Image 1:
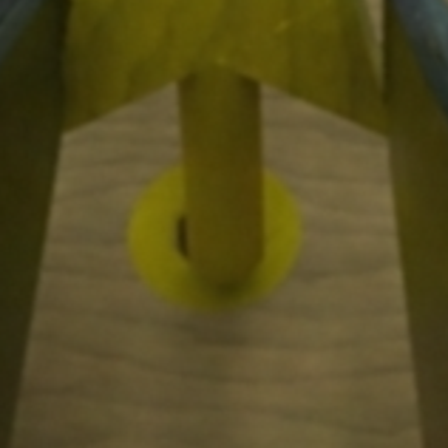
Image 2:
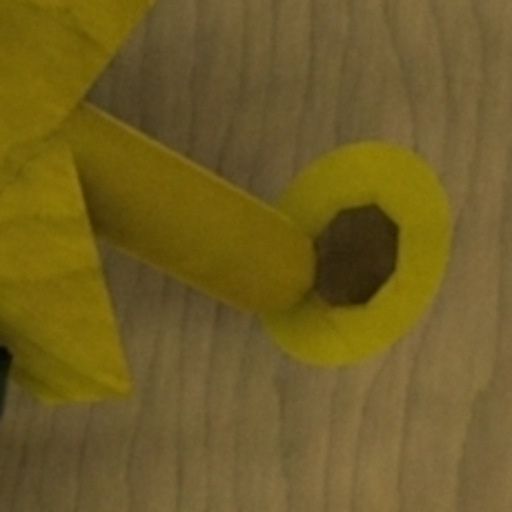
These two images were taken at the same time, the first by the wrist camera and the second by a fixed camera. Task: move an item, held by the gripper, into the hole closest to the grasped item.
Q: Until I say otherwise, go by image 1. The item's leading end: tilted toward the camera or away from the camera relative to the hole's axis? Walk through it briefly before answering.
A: If it were straight, the item would be seen about 34° from end-on
It's seen about 37° from end-on
Its tail end leans 37 - 34 = 3° away from the camera, so its leading end points toward the camera
Answer: Toward
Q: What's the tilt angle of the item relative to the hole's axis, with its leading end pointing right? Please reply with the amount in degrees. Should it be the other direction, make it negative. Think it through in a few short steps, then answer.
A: Leading end at (227, 259)
30 mm back along its center line: (220, 96)
If it were straight, that would be at (222, 107)
The difference has a component of 1.6 px left
At about 8.2 px/mm, that's 1.6 / 8.2 = 0.2 mm
Its tail end leans asin(0.2 / 30) = 0° that way
Answer: 0
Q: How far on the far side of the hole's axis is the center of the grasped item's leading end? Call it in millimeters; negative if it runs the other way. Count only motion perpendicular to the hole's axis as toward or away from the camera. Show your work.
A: Image 1: leading end at (227, 259), hole at (214, 229)
Image 2: leading end at (284, 273), hole at (346, 252)
Let g be the gap along the axis, d the offset away from image 1's camera, and s the offset to the right in image 1
s ≈ 1.6 mm
In image 1 it looks -3.7 mm out along the axis: 0.57 g + 0.82 d - 0.01 s = -3.7
In image 2 it looks 4.6 mm out along the axis: 0.65 g - 0.63 d - 0.42 s = 4.6
Solving: g = 2.2 mm, d = -6.1 mm
Answer: -6.1
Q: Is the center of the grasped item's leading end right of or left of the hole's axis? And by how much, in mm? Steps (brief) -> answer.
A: Leading end at (227, 259), hole at (214, 229)
Gap along the axis ≈ 2.2 mm
Pushed straight in, it lands at (228, 269)
Its miss has a component of 11.8 px right
Scale that way ≈ 7.31 px/mm
Offset = 11.8 / 7.31 = 1.6 mm
Answer: Right, 1.6 mm
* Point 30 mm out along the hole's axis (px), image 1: (208, 81)
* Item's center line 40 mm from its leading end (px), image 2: (25, 136)
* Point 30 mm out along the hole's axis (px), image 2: (149, 156)
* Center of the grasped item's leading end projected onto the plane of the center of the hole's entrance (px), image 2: (297, 279)
